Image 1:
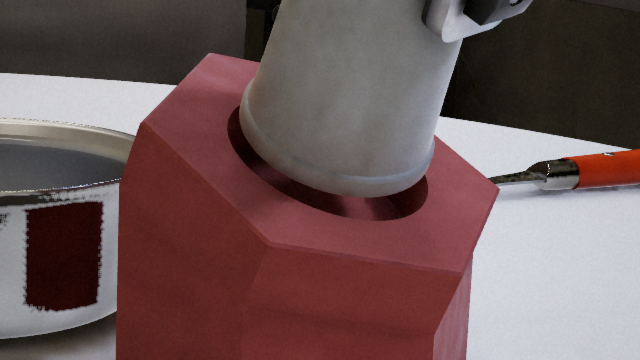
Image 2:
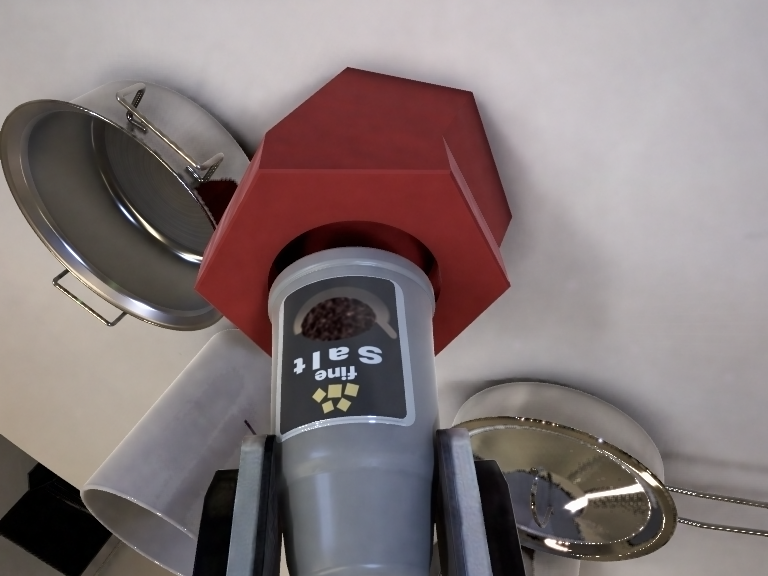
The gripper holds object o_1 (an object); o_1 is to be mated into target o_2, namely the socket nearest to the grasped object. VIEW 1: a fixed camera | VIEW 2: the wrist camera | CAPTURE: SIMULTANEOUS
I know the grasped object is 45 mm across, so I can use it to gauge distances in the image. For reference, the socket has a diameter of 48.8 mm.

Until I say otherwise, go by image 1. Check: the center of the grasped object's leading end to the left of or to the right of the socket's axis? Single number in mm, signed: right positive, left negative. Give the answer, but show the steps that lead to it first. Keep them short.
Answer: Leading end at [333, 137], socket at [328, 155]
Gap along the axis ≈ 4.3 mm
Pushed straight in, it lands at [327, 153]
Its miss has a component of 2.3 px left
Scale that way ≈ 4.36 px/mm
Offset = 2.3 / 4.36 = 0.5 mm
=> -0.5
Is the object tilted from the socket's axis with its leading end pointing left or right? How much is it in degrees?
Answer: 4° right
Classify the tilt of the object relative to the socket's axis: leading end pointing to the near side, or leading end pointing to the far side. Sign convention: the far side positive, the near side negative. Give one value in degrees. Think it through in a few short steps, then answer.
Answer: Leading end at [333, 137]
30 mm back along its center line: [369, 28]
If it were straight, that would be at [380, 25]
The difference has a component of 5.9 px to the near side
At about 1.84 px/mm, that's 5.9 / 1.84 = 3.2 mm
Its back end leans asin(3.2 / 30) = 6° that way, so its leading end points to the far side
=> 6
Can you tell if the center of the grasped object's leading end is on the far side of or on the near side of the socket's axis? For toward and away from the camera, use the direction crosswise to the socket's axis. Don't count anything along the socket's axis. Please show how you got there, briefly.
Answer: Image 1: leading end at [333, 137], socket at [328, 155]
Image 2: leading end at [352, 299], socket at [355, 289]
Let g be the gap along the axis, d the offset away from image 1's camera, and s the offset to the right in image 1
s ≈ -0.5 mm
In image 1 it looks 4.3 mm out along the axis: 0.88 g + 0.48 d = 4.3
In image 2 it looks 2.7 mm out along the axis: 0.71 g - 0.58 d - 0.4 s = 2.7
Solving: g = 4.3 mm, d = 1.0 mm
=> Far side
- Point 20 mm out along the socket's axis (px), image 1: [359, 82]
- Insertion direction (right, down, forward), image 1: [-0.33, 0.81, 0.49]
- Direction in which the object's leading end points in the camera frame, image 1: [-0.25, 0.78, 0.58]
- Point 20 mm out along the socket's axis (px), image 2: [356, 344]
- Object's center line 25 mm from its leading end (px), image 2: [354, 379]
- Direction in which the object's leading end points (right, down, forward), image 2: [-0.06, -0.79, 0.62]
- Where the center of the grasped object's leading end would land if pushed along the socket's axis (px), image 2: [351, 288]
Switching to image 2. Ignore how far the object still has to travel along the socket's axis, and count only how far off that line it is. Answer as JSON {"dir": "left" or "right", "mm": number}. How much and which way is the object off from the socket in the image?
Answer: {"dir": "left", "mm": 1.0}
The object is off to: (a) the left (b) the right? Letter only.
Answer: a
